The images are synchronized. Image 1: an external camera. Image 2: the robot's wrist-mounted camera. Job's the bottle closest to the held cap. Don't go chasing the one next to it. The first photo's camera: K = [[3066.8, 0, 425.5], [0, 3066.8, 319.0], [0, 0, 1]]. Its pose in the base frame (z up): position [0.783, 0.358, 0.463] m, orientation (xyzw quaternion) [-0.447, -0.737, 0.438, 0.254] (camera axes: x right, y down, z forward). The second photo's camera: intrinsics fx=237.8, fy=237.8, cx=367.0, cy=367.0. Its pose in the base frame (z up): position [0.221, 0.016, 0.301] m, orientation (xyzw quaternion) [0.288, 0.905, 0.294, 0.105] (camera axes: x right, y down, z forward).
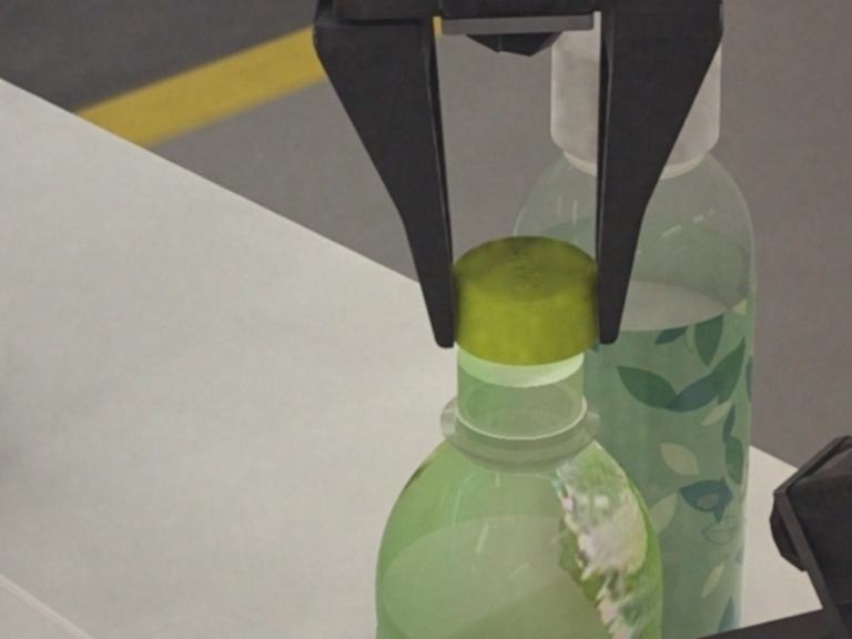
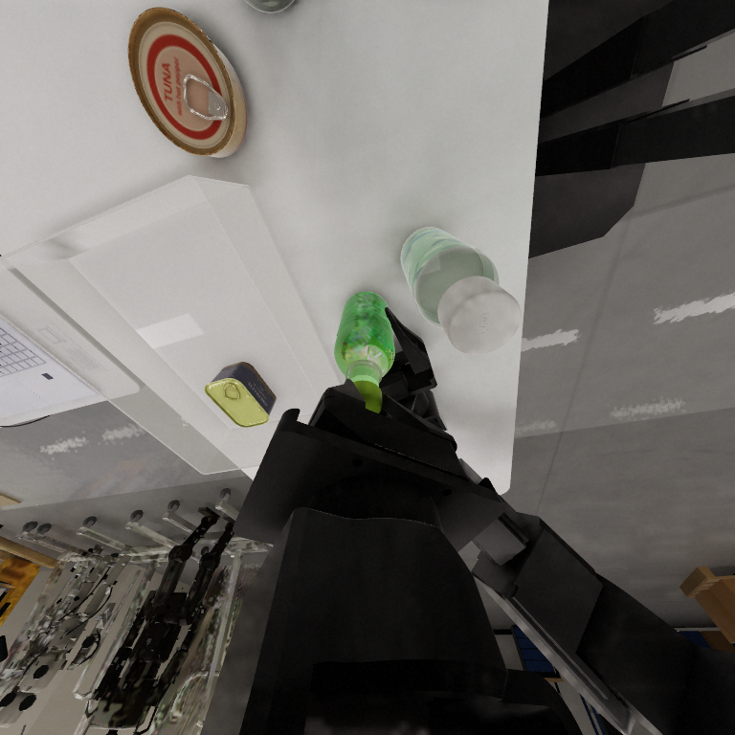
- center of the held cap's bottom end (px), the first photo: [525, 327]
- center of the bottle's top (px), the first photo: [520, 354]
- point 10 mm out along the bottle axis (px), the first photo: [520, 311]
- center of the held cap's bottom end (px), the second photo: [363, 394]
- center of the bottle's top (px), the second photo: [363, 387]
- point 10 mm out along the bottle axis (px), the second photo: [362, 395]
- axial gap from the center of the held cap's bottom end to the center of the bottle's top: 7.2 mm
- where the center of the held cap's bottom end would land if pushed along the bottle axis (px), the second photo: [363, 388]
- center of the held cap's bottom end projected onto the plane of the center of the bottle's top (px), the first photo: [525, 358]

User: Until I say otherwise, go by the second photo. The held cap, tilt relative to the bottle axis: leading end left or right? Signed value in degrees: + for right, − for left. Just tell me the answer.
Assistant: +1

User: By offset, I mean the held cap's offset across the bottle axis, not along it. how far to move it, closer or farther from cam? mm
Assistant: closer, 2.0 mm

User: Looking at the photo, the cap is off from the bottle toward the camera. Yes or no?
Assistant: No
